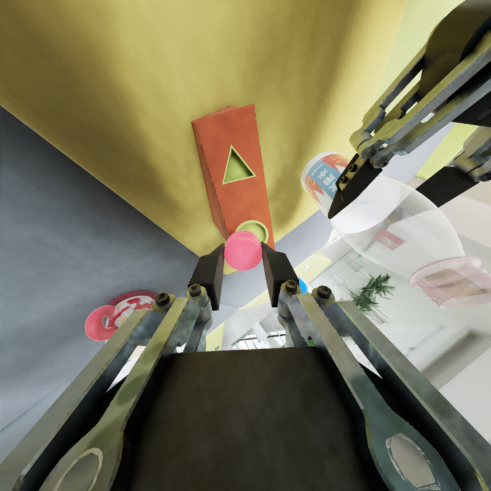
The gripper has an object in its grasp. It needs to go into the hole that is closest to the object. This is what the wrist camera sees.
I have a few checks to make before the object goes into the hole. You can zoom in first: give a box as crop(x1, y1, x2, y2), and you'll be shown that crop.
crop(190, 170, 290, 270)
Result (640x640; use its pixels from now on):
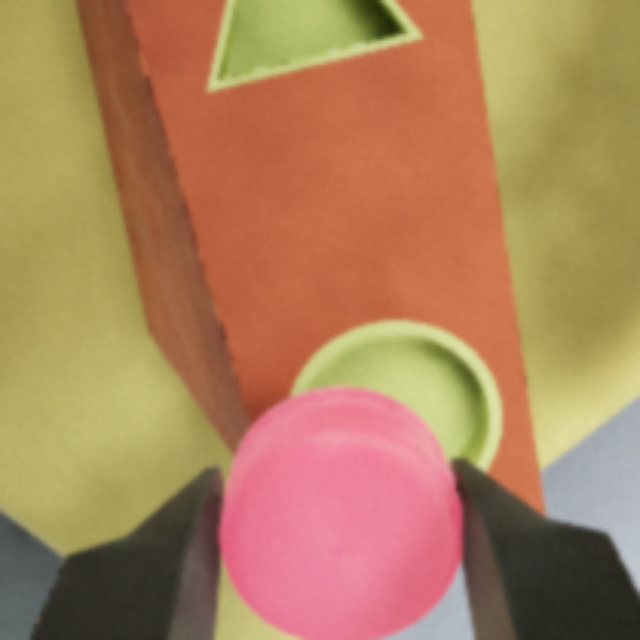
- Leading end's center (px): (340, 488)
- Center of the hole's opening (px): (394, 426)
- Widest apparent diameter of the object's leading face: 218 px
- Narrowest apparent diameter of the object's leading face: 196 px
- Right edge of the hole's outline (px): (489, 417)
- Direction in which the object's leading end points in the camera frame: [-0.04, -0.44, 0.90]
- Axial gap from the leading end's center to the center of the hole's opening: 37 mm
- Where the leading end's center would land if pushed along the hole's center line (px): (338, 395)
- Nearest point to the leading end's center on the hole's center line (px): (409, 524)

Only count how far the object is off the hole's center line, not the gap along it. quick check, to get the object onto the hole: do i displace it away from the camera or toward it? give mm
away from the camera, 7 mm

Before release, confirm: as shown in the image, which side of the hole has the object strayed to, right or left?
Left
